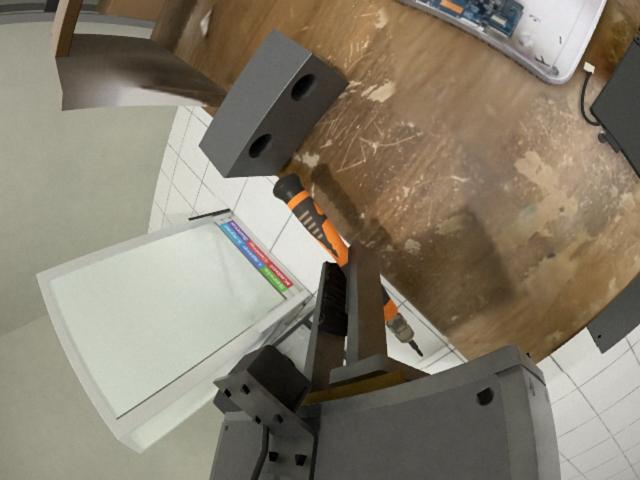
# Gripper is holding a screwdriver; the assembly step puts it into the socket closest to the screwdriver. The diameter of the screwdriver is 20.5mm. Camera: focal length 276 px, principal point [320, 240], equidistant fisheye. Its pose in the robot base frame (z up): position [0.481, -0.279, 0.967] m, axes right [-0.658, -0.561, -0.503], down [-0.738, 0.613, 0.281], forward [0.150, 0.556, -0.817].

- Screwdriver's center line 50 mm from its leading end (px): [329, 239]

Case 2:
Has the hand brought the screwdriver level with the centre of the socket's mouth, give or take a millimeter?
No
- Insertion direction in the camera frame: [-0.66, -0.74, 0.15]
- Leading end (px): [280, 178]

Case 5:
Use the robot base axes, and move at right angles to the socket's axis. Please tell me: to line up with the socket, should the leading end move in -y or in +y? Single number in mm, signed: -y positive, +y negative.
2.6

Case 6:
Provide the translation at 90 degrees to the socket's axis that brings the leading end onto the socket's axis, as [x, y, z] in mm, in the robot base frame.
[0.0, -2.6, -5.9]

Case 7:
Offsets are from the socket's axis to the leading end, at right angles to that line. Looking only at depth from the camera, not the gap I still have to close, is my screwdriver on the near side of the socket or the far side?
It's on the near side.
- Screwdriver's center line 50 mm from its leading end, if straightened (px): [333, 236]

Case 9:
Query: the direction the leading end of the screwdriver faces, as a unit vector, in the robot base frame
[0.99, -0.12, 0.09]

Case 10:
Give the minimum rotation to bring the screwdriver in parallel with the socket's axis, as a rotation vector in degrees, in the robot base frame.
[0, 5, 7]

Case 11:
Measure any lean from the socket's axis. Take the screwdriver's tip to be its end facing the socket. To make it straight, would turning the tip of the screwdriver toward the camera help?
No
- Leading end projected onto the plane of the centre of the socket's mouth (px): [253, 149]
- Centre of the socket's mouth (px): [261, 146]
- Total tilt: 9°
